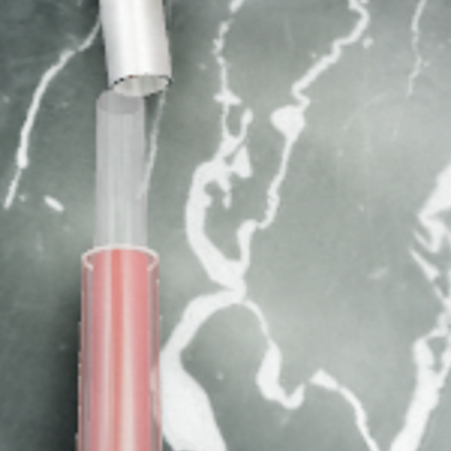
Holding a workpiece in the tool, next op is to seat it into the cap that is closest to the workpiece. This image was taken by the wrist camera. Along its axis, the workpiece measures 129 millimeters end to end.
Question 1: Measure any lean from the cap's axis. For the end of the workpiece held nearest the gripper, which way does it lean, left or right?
left
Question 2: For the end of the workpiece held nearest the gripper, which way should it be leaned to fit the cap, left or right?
right
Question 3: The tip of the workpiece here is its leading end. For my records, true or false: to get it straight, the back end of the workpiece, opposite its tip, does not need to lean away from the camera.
False
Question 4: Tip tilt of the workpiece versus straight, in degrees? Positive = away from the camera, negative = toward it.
+14°
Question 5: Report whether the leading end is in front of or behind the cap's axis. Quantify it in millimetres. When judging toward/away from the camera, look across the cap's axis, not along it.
In front, 1.9 mm
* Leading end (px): (120, 102)
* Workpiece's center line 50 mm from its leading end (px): (120, 323)
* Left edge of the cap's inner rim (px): (114, 88)
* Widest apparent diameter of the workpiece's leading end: 48 px
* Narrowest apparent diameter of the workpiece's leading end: 27 px
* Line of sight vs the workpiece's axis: 56°
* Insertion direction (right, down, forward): [-0.11, -0.97, 0.21]
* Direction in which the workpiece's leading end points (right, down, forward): [0.00, -0.90, 0.43]
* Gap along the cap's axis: 4.0 mm
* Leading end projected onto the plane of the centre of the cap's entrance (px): (119, 85)
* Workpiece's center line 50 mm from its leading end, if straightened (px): (146, 332)
